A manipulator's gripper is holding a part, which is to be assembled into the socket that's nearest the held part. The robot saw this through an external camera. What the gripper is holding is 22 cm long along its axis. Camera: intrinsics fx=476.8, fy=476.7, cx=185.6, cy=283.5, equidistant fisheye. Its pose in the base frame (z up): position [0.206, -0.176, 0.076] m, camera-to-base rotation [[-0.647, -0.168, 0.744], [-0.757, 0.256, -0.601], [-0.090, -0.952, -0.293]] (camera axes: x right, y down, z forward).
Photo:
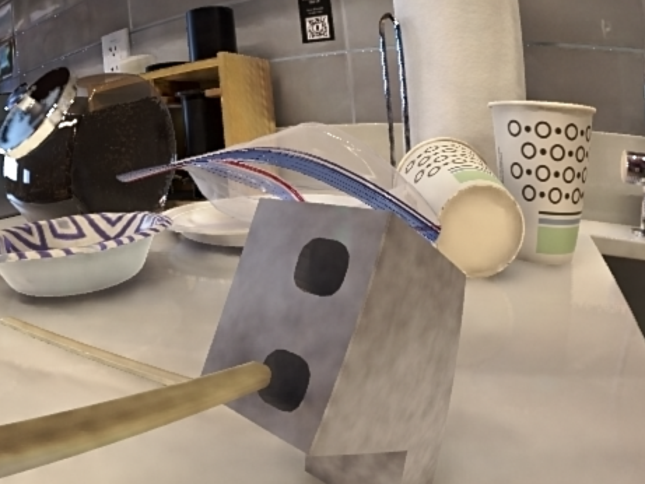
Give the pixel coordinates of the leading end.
(258, 374)
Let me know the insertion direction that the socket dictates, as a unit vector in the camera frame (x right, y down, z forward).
[0.76, 0.25, 0.60]
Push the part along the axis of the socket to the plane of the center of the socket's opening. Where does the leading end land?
(267, 376)
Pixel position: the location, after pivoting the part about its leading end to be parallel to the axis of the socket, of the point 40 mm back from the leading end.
(44, 330)
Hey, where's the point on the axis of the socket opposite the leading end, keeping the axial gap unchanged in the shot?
(273, 379)
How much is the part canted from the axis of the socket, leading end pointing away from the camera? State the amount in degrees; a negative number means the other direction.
+11
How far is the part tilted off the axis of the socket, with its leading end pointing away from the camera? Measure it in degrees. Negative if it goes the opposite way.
+11
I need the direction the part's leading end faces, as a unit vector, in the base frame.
[0.14, -0.96, -0.25]
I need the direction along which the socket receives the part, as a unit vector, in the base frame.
[-0.09, -0.87, -0.48]
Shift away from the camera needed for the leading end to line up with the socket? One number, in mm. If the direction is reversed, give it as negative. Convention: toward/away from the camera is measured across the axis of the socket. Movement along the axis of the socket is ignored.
-4
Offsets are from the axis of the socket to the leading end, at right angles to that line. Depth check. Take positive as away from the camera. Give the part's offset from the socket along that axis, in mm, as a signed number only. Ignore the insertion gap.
+4
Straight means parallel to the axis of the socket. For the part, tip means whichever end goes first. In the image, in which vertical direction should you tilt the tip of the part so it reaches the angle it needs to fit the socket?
Down
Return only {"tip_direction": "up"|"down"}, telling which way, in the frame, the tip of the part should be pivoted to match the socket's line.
{"tip_direction": "down"}
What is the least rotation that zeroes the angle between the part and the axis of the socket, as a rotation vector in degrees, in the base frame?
[14, 5, -12]
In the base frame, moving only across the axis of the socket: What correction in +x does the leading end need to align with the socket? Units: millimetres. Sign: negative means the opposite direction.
-4
